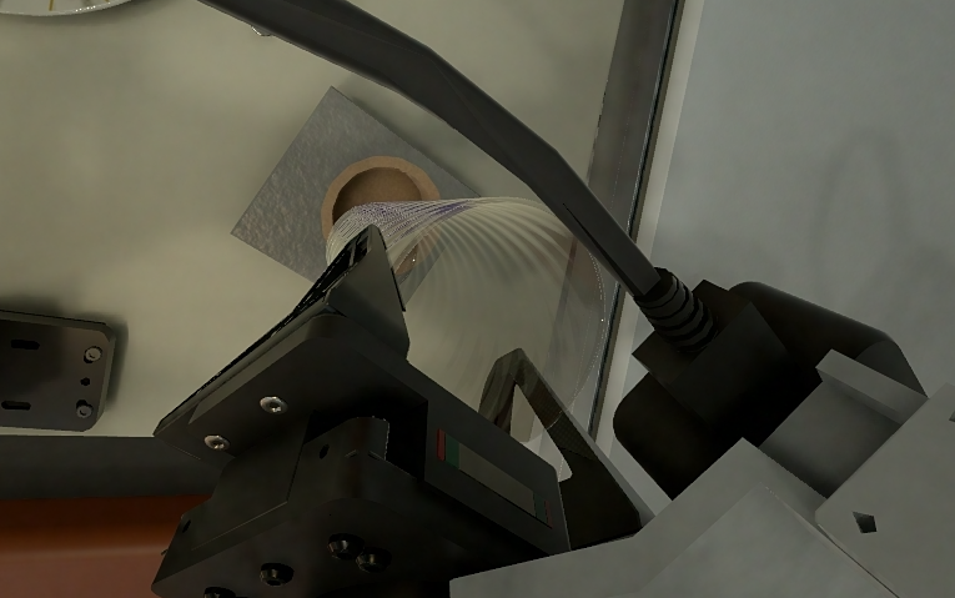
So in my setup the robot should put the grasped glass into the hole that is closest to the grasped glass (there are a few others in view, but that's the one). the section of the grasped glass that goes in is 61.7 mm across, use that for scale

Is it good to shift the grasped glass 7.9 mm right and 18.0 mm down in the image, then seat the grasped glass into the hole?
No. That move goes the wrong way. Tilt the grasped glass's rear end 8° left and 2° down in the image, pivoting on its leading end. Shift the grasped glass 7.9 mm right and 18.0 mm up in the image. Then guide it straight in.
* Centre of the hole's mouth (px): (383, 217)
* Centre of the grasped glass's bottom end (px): (372, 249)
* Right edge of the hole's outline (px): (433, 216)
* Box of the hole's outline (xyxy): [332, 167, 432, 267]
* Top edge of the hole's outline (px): (383, 166)
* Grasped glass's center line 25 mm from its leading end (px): (384, 257)
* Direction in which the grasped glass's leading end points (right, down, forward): [-0.37, -0.12, 0.92]
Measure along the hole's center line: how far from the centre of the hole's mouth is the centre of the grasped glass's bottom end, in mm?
Hard to tell when looking along the axis: probably 0 to 29 mm. A look from the side would help.
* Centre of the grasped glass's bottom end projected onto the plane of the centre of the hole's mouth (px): (371, 246)
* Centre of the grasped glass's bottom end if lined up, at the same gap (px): (385, 219)
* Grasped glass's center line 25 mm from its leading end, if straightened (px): (378, 259)
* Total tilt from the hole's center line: 9°
